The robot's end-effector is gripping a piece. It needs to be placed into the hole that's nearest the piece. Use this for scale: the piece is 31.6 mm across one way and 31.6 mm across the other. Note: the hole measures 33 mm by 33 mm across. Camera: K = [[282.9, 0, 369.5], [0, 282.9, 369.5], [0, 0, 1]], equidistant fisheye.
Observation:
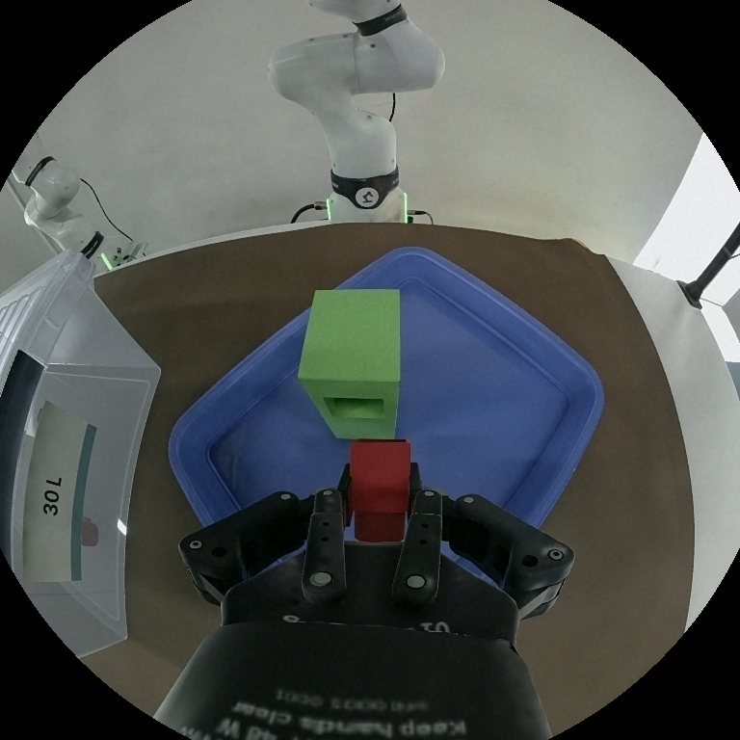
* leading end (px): (381, 440)
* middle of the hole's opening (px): (355, 408)
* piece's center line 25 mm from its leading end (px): (381, 483)
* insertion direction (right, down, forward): [0.05, -0.88, 0.47]
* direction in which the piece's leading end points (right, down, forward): [0.02, -0.98, 0.18]
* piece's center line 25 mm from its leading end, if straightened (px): (379, 483)
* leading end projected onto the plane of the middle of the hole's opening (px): (382, 412)
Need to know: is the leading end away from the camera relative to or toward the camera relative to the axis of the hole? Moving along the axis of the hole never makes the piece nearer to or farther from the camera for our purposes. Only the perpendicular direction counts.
away
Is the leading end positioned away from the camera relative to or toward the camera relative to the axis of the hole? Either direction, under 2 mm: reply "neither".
away
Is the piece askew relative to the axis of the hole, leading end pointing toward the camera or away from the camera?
toward
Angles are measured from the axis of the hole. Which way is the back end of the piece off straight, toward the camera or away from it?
Away from the camera, by 17.3°.
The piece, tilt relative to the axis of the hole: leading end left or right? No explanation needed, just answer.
left
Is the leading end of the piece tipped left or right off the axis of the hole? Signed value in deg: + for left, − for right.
2.2
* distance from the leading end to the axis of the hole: 16.5 mm
